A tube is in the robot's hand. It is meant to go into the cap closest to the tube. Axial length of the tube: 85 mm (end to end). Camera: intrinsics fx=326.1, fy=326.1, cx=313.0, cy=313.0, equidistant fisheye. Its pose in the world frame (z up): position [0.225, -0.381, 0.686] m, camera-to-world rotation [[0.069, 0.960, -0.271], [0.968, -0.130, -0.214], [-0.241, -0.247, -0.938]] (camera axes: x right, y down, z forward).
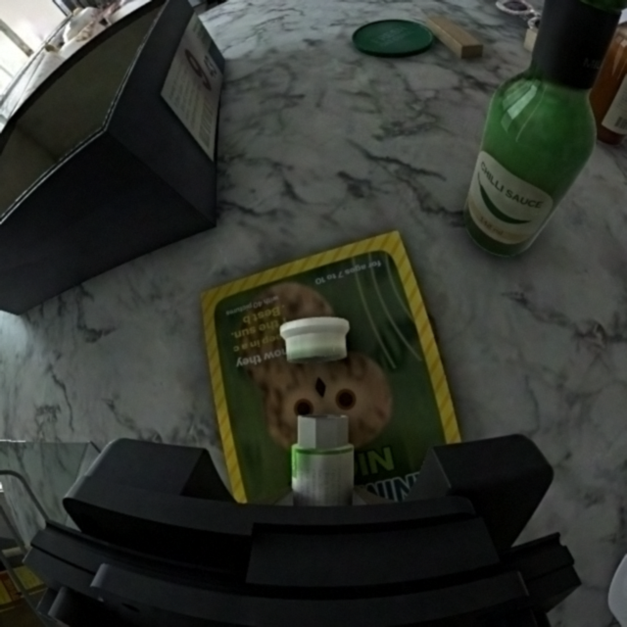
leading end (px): x=322, y=416
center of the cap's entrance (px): x=317, y=359
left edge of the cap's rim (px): x=290, y=361
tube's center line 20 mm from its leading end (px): x=322, y=458
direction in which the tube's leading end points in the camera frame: [0.00, -0.97, 0.24]
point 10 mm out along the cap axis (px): x=318, y=380
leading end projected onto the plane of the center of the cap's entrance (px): x=317, y=358

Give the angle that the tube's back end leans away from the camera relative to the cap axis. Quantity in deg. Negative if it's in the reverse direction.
0

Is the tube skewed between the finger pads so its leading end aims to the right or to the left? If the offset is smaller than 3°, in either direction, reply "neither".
neither

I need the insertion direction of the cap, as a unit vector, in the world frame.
[-1.00, 0.00, 0.03]

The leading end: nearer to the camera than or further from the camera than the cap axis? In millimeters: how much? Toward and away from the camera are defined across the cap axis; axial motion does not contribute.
Can't tell exactly from this view: probably between 8.0 mm nearer and 12.0 mm further. I'd look again from closer, or from another side.

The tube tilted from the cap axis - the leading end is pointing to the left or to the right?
right
